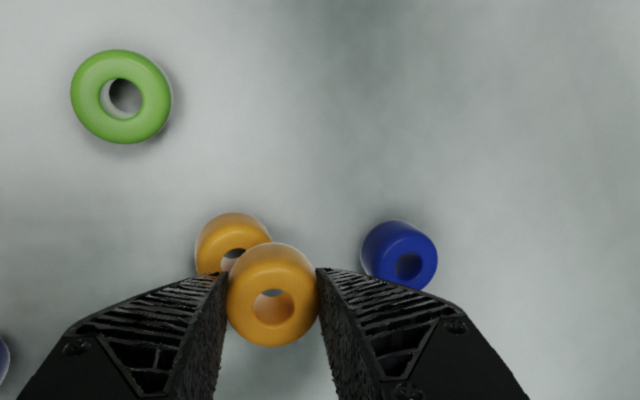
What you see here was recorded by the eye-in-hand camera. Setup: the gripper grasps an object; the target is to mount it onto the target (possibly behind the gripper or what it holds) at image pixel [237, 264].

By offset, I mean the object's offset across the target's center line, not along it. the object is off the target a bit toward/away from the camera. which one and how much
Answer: away, 3.6 mm
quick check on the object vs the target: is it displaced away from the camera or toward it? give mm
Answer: away from the camera, 3.6 mm
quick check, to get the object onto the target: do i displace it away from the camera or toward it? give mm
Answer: toward the camera, 3.6 mm
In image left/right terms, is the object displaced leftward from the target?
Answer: No
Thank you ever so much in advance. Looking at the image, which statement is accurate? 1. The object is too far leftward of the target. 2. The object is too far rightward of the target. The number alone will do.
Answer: 2
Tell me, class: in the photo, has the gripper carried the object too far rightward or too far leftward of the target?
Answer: It has carried it too far rightward.
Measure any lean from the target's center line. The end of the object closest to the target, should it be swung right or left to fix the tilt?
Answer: It should be swung left.
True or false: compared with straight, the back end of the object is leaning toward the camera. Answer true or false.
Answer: true
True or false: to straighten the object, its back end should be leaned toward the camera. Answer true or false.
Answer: false
